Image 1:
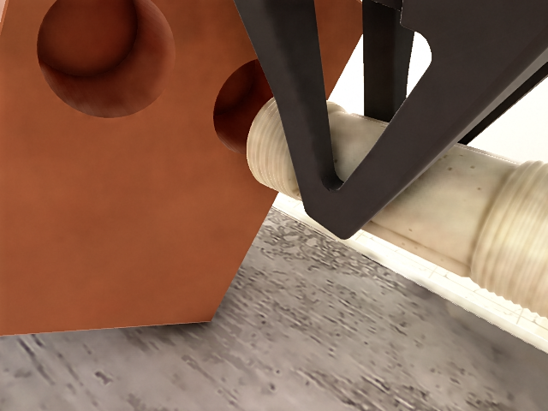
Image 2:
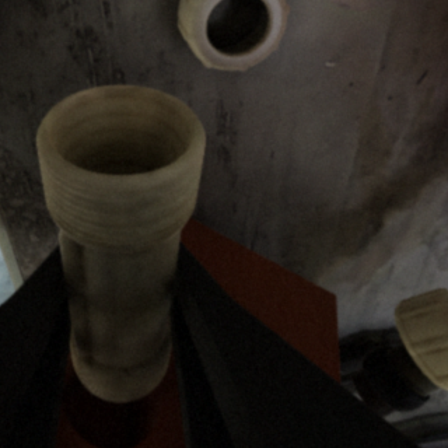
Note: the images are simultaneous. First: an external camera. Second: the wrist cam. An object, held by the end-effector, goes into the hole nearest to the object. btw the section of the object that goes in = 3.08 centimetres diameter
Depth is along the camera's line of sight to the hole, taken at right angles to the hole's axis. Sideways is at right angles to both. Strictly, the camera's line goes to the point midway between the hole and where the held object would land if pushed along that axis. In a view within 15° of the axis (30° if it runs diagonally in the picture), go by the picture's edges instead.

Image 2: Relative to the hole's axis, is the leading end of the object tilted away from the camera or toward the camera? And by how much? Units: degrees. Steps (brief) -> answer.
Leading end at (121, 347)
50 mm back along its center line: (121, 249)
If it were straight, that would be at (170, 236)
The difference has a component of 29.1 px toward the camera
At about 2.88 px/mm, that's 29.1 / 2.88 = 10.1 mm
Its rear end leans asin(10.1 / 50) = 12° that way, so its leading end points away from the camera
=> 12° away
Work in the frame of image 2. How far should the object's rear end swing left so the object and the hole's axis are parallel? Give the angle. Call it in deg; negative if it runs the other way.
-10
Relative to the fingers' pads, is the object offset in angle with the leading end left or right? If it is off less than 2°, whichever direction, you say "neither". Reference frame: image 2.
neither
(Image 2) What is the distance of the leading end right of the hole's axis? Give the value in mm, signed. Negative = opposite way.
-2.3
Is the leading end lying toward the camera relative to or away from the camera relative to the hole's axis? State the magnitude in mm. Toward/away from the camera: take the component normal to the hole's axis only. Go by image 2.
4.4 mm away
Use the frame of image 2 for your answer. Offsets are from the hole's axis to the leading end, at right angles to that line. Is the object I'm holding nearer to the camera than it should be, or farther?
It's farther than it should be.
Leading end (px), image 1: (279, 138)
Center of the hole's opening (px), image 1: (259, 108)
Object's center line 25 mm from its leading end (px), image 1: (343, 162)
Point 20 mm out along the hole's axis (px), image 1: (293, 135)
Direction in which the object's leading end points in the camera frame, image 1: [-0.72, -0.36, 0.60]
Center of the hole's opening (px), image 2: (112, 385)
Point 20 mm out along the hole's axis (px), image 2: (128, 350)
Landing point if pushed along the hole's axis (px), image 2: (111, 369)
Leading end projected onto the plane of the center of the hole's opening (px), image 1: (260, 122)
